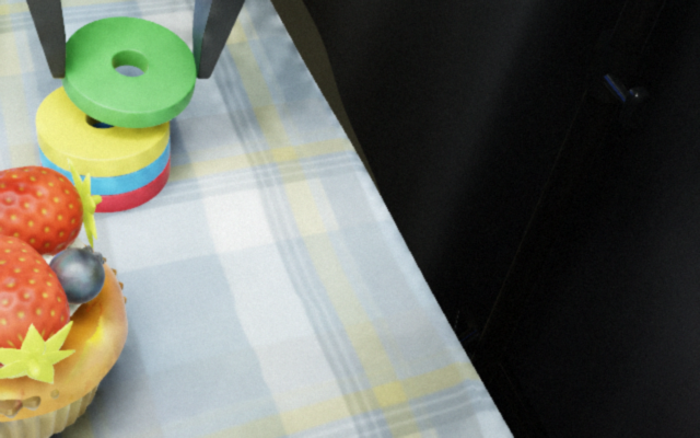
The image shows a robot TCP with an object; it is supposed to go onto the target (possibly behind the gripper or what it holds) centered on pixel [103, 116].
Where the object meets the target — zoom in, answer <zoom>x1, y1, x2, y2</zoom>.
<zoom>0, 0, 330, 330</zoom>
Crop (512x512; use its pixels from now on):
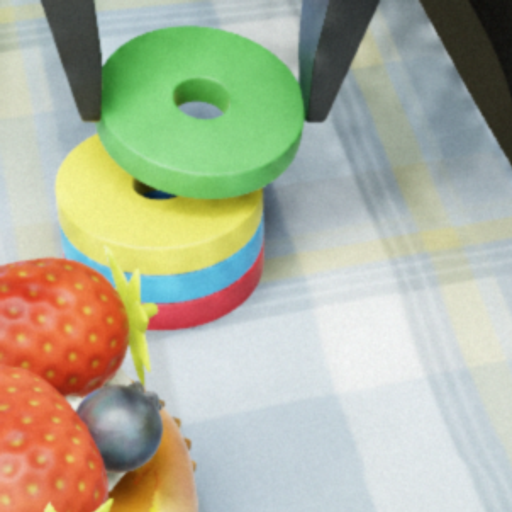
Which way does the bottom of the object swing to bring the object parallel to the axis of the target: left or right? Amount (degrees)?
Right, 6 degrees
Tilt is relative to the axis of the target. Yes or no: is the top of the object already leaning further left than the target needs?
no
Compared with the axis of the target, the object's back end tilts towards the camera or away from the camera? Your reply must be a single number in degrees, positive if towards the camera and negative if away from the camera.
9
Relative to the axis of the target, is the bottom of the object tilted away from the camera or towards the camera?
Away
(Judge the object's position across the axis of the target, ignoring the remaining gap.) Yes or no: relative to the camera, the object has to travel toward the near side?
Yes
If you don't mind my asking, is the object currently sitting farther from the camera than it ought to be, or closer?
farther
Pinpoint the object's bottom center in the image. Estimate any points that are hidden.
(199, 123)
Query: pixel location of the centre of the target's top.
(160, 180)
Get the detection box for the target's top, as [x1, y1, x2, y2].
[54, 118, 263, 249]
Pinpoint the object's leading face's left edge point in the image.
(94, 117)
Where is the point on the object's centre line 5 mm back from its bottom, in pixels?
(201, 106)
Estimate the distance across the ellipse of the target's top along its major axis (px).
209 px
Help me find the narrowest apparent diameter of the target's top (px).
130 px
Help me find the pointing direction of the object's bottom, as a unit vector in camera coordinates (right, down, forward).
[-0.24, 0.59, 0.77]
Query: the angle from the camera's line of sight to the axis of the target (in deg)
51 degrees
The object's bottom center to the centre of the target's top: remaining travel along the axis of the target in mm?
10.1 mm
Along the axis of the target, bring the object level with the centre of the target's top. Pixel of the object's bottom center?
(200, 159)
